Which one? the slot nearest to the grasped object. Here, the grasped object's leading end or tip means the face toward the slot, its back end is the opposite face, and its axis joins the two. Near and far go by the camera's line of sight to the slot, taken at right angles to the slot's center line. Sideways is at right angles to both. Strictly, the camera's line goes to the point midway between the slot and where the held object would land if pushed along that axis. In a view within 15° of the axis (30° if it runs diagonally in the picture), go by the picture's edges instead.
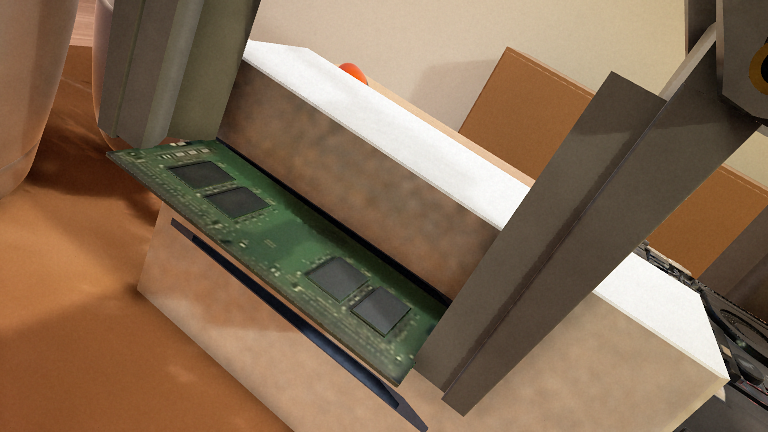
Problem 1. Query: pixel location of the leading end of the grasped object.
(323, 219)
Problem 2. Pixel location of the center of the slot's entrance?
(332, 224)
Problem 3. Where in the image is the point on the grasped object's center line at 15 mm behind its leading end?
(283, 237)
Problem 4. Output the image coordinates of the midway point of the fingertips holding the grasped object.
(280, 266)
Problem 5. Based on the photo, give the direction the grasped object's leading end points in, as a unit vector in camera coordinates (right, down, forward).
[0.43, -0.23, 0.87]
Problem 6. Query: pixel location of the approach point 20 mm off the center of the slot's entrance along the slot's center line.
(280, 247)
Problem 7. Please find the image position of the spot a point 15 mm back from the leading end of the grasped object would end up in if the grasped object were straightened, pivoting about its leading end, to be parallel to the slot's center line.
(283, 236)
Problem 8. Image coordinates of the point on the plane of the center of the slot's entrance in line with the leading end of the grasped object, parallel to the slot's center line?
(334, 215)
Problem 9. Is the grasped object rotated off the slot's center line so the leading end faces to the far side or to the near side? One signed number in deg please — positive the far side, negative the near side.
0
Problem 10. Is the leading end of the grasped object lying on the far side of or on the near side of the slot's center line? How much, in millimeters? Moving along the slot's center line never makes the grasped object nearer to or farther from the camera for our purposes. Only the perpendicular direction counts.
1.5 mm to the near side
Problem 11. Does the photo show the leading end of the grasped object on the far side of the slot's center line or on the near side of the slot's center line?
Near side
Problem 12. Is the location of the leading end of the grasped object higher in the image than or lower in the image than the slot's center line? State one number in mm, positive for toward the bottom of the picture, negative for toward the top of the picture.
-1.8
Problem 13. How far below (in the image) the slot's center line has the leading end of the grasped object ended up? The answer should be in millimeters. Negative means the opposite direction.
-1.8
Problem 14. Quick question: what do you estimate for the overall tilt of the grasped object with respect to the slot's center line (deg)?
1
